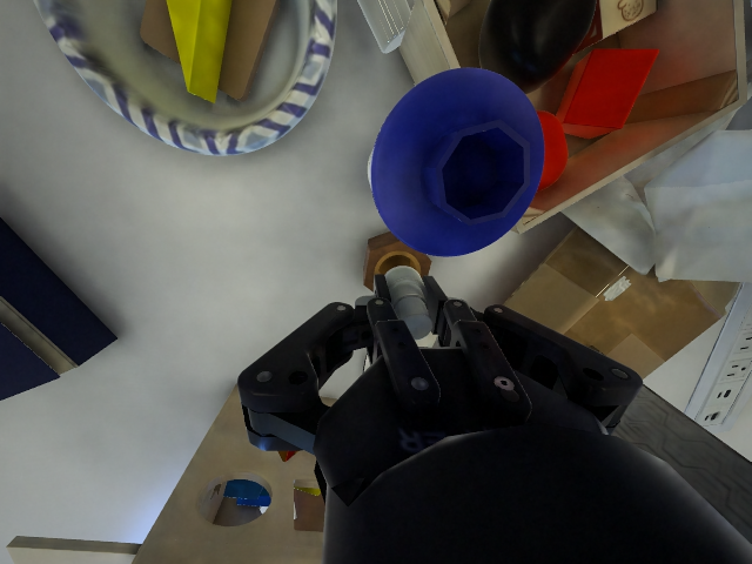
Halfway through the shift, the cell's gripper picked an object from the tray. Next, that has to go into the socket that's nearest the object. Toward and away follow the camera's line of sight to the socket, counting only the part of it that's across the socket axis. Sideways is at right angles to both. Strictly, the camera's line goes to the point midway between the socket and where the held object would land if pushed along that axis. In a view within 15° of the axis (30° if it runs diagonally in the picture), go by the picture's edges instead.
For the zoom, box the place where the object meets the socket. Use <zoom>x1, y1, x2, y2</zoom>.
<zoom>330, 220, 450, 340</zoom>
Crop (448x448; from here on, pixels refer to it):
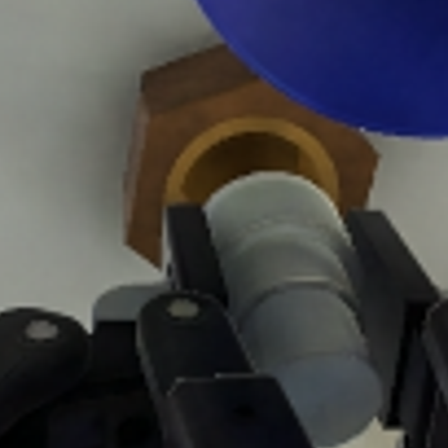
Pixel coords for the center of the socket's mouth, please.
[251, 202]
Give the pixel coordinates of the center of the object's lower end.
[265, 242]
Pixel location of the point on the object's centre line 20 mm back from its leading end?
[284, 298]
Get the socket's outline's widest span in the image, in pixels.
147 px
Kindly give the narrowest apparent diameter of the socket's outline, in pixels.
135 px
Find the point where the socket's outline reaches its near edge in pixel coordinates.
[228, 136]
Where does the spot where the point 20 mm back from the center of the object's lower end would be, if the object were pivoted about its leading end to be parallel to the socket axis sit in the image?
[283, 291]
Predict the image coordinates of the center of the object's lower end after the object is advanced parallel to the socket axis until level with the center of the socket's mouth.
[250, 199]
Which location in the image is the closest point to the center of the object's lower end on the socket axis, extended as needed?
[266, 244]
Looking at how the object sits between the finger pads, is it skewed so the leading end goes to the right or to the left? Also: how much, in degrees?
0 degrees
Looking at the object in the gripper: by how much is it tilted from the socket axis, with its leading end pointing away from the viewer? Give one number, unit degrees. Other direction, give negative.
-4
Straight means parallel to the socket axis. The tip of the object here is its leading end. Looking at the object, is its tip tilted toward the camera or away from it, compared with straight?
toward
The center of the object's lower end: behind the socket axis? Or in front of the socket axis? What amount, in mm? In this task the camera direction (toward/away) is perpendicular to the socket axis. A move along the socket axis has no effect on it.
In front, 0.5 mm
